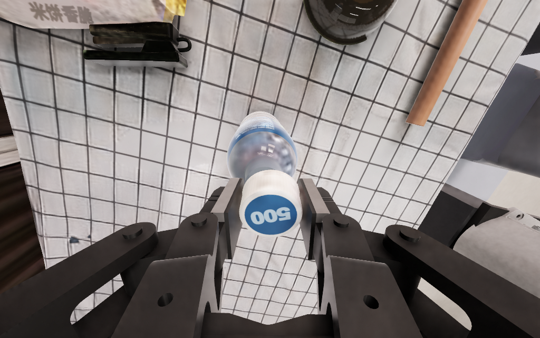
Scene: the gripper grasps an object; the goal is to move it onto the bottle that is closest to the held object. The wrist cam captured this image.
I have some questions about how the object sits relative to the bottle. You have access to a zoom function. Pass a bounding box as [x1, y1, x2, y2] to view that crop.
[220, 140, 320, 240]
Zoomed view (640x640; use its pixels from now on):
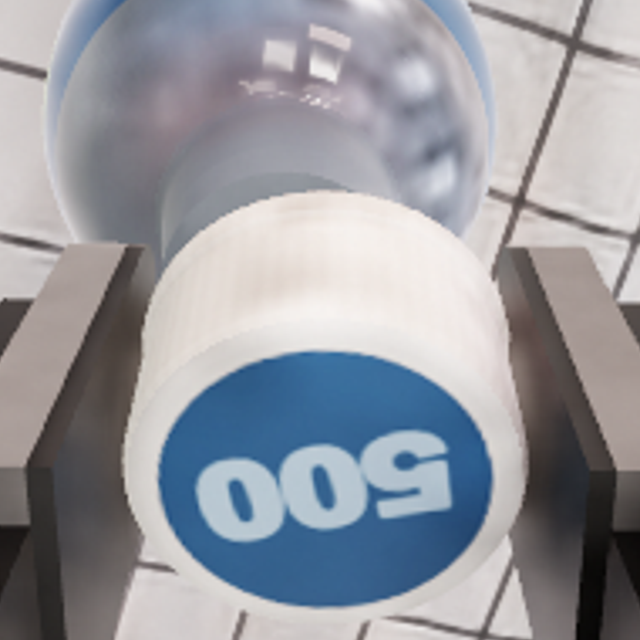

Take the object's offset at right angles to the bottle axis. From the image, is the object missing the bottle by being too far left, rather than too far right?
No

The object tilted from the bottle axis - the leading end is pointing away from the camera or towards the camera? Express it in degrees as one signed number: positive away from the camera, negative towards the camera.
-7

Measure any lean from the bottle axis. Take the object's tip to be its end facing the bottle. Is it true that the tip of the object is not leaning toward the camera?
No

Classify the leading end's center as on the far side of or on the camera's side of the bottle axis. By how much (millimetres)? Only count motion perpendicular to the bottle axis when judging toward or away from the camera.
Camera's side, 2.7 mm

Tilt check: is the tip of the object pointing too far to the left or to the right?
right

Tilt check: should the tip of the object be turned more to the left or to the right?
left

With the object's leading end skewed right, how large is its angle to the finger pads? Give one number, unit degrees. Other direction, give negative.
0
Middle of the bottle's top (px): (283, 288)
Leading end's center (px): (325, 349)
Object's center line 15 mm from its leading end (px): (325, 468)
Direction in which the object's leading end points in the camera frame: [0.01, -0.47, 0.88]
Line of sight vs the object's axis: 36 degrees
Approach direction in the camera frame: [-0.06, -0.36, 0.93]

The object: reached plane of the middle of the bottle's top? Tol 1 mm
No
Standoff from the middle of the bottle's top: 18.4 mm
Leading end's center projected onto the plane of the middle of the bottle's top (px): (314, 260)
